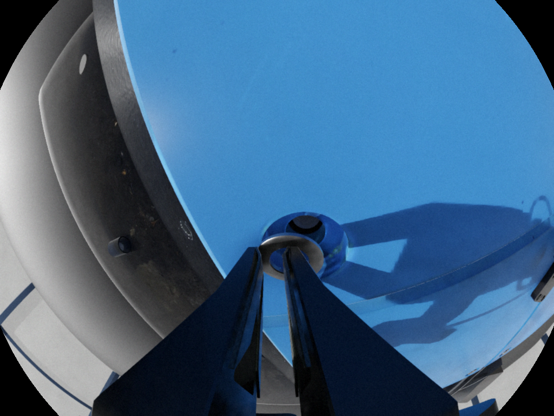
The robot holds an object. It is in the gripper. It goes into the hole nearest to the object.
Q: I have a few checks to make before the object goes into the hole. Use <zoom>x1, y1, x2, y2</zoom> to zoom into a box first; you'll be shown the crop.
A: <zoom>220, 140, 430, 350</zoom>
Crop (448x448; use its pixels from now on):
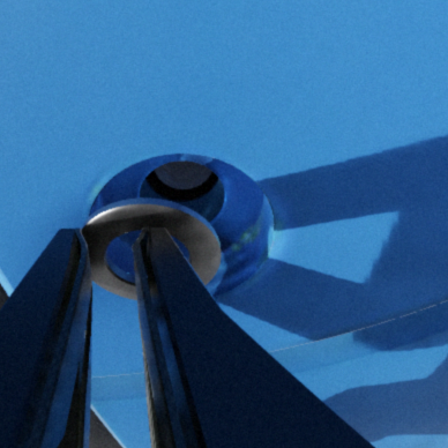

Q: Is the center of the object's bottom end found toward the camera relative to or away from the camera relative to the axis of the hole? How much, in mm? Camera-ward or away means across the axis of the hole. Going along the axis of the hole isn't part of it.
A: 1 mm away

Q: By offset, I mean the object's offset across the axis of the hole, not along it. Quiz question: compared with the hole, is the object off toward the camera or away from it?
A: Away from it

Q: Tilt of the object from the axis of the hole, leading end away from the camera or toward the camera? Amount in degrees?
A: 8 deg toward

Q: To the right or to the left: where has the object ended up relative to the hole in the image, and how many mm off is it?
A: To the left, 7 mm

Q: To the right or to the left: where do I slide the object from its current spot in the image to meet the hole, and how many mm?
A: To the right, 7 mm

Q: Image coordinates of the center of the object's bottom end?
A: (148, 251)

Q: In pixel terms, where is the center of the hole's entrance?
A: (181, 238)

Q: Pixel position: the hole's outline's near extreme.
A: (188, 154)

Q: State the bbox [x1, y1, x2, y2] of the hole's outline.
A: [88, 154, 273, 302]

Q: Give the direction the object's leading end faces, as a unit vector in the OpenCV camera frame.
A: [0.12, -0.55, 0.82]

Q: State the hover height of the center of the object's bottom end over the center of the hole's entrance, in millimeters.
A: 4

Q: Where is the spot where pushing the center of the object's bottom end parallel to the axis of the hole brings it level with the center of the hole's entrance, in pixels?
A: (149, 240)
